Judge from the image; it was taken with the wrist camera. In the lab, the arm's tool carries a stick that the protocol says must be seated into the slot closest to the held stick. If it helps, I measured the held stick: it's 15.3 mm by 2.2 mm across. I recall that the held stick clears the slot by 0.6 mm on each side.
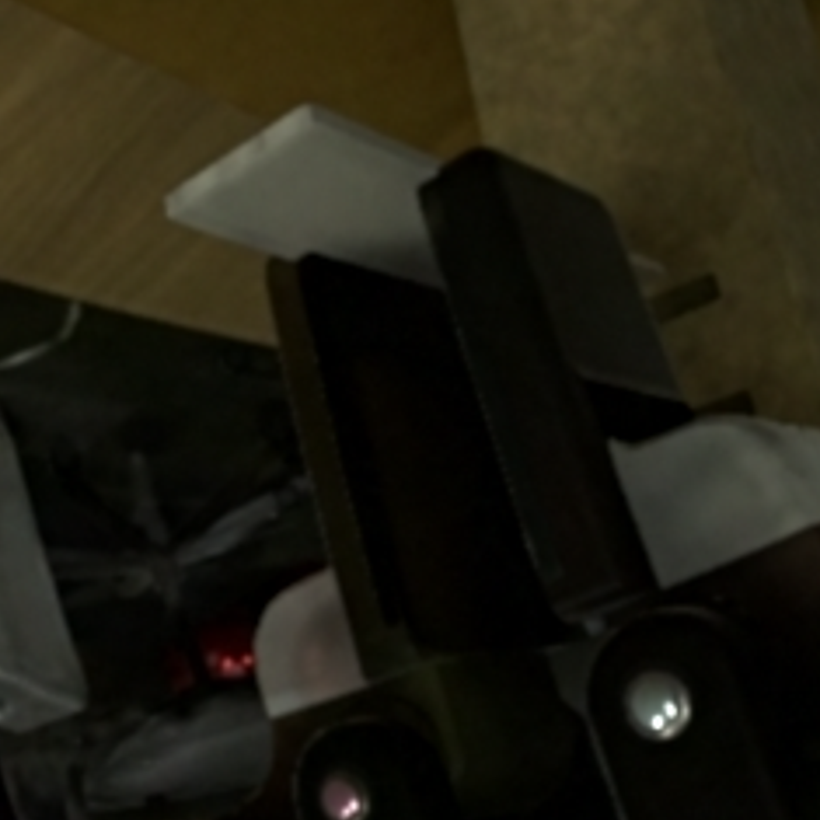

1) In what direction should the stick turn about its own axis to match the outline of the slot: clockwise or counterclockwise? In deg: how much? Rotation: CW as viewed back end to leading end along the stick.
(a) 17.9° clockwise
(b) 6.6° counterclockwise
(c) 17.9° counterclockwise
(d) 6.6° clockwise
d
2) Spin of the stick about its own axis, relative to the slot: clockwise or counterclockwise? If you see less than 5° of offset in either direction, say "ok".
counterclockwise
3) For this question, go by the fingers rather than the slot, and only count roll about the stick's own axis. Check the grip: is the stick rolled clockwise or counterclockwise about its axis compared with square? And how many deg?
counterclockwise, 1.2°
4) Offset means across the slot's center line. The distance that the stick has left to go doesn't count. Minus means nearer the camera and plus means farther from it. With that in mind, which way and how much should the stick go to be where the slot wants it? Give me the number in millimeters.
-3 mm
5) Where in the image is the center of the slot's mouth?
(649, 313)
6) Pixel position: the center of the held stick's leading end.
(618, 296)
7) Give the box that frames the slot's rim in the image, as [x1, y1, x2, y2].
[579, 270, 723, 354]
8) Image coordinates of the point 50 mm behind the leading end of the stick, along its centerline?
(289, 180)
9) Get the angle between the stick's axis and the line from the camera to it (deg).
31.1°
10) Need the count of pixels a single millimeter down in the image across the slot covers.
9.5
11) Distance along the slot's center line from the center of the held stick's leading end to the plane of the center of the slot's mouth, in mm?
2 mm
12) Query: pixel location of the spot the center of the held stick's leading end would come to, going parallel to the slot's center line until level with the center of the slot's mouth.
(629, 300)
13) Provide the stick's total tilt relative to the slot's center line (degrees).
0.2°
